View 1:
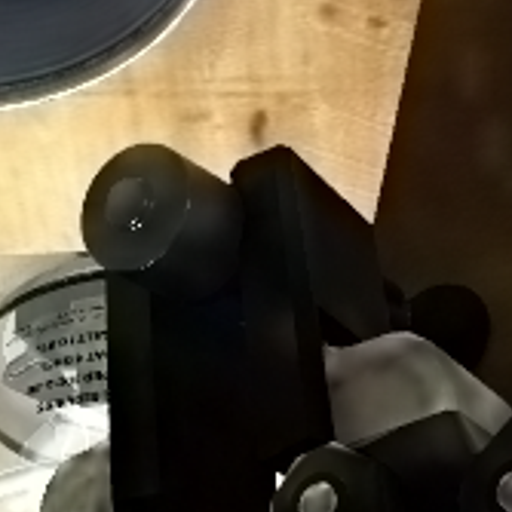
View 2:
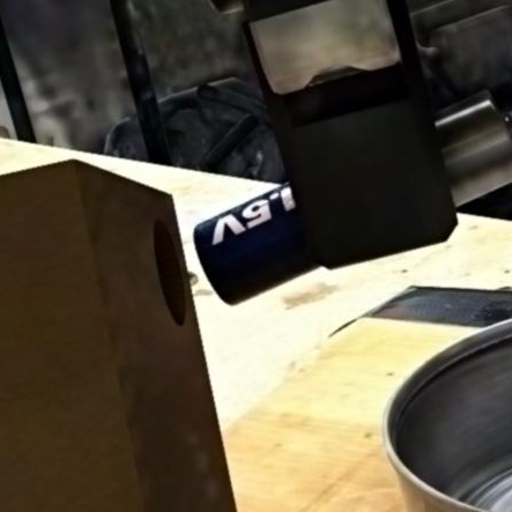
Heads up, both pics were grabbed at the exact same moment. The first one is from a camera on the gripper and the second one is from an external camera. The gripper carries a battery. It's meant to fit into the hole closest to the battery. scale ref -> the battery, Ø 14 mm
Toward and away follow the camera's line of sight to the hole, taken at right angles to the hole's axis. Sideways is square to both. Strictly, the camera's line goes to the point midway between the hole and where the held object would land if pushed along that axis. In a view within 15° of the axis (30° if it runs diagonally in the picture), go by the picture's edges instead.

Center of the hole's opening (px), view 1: [433, 340]
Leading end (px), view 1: [364, 326]
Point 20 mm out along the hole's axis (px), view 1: [347, 269]
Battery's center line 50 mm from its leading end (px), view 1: [126, 201]
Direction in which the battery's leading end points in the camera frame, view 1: [0.46, 0.44, 0.77]
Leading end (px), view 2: [213, 266]
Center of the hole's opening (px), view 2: [170, 272]
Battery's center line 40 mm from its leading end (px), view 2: [450, 158]
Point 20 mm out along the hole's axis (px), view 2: [300, 244]
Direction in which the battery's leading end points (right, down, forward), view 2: [-0.89, 0.40, 0.20]
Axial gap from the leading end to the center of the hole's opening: 5.3 mm
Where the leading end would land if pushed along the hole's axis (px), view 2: [180, 273]
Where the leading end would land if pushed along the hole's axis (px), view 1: [386, 343]

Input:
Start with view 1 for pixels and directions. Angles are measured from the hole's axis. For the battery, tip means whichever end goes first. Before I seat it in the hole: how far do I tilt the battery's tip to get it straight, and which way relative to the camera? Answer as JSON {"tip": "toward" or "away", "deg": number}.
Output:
{"tip": "toward", "deg": 12.2}

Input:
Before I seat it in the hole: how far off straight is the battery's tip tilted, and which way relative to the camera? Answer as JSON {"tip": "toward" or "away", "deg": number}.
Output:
{"tip": "away", "deg": 12.2}

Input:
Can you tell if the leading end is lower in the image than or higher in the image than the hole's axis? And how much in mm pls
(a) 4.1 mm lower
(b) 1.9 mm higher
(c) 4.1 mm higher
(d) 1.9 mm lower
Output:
a

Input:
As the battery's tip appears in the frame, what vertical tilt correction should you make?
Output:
Tip tilted down

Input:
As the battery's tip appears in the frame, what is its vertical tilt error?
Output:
Tip tilted up

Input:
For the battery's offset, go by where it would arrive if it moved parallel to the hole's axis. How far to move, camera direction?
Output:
6.0 mm toward the camera.
